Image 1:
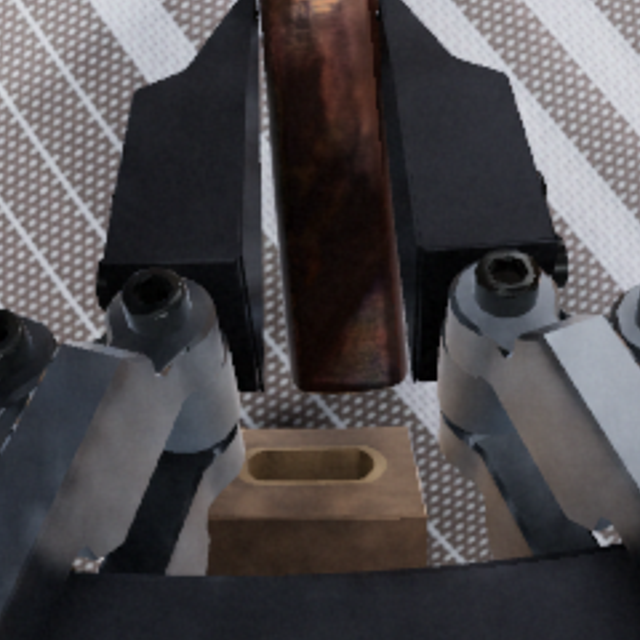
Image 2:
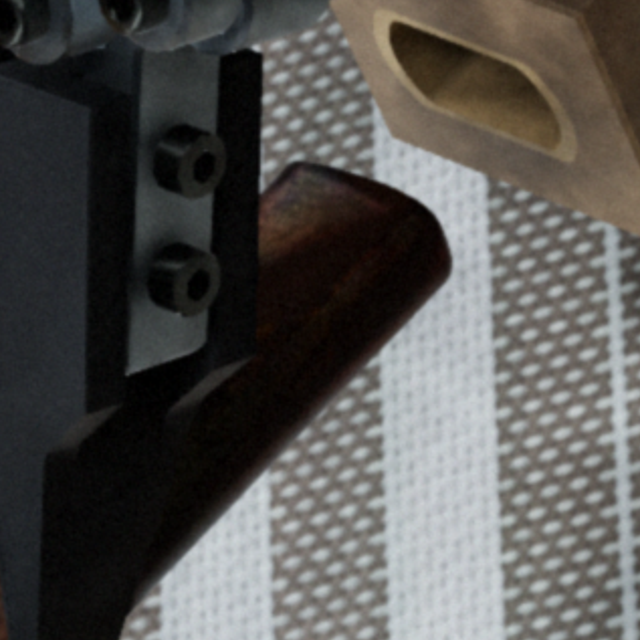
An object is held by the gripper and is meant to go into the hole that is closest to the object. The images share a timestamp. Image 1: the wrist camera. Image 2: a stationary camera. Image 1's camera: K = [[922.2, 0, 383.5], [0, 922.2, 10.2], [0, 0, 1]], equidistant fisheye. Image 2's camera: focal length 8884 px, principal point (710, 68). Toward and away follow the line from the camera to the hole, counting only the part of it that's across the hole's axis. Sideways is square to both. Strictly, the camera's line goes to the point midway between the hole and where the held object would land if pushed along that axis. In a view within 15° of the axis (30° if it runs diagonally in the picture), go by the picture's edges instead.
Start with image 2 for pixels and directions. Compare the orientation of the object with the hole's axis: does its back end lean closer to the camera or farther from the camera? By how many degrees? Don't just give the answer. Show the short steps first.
If it were straight, the object would be seen about 67° from end-on
It's seen about 61° from end-on
Its back end leans 67 - 61 = 6° closer to the camera, so its leading end points farther from the camera
=> closer, 6°
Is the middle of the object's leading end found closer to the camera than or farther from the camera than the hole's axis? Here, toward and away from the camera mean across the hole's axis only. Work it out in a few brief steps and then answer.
Image 2: leading end at (384, 205), hole at (474, 85)
Image 1: leading end at (350, 386), hole at (310, 464)
Let g be the gap along the axis, d the offset away from image 2's camera, and s the offset to the right in image 2
s ≈ 1.1 mm
In image 2 it looks 12.8 mm out along the axis: 0.91 g + 0.41 d = 12.8
In image 1 it looks 6.6 mm across the axis (right is positive): 0.71 d - 0.71 s = 6.6
Solving: g = 9.4 mm, d = 10.4 mm
=> farther
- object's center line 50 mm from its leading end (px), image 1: (325, 65)
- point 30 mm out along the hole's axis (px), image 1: (303, 274)
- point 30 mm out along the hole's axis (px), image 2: (254, 328)
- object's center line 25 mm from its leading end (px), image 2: (205, 394)
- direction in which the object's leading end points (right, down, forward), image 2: [0.58, -0.63, 0.51]
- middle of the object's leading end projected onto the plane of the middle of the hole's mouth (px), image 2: (451, 131)
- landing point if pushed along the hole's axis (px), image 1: (351, 440)
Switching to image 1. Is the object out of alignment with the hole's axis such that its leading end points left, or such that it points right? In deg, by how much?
right, 3°
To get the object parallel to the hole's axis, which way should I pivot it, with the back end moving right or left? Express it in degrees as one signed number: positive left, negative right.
-3
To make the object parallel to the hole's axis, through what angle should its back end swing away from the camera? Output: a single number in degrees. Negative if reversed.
5
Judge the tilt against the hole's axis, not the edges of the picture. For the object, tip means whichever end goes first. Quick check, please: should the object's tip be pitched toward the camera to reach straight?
Yes
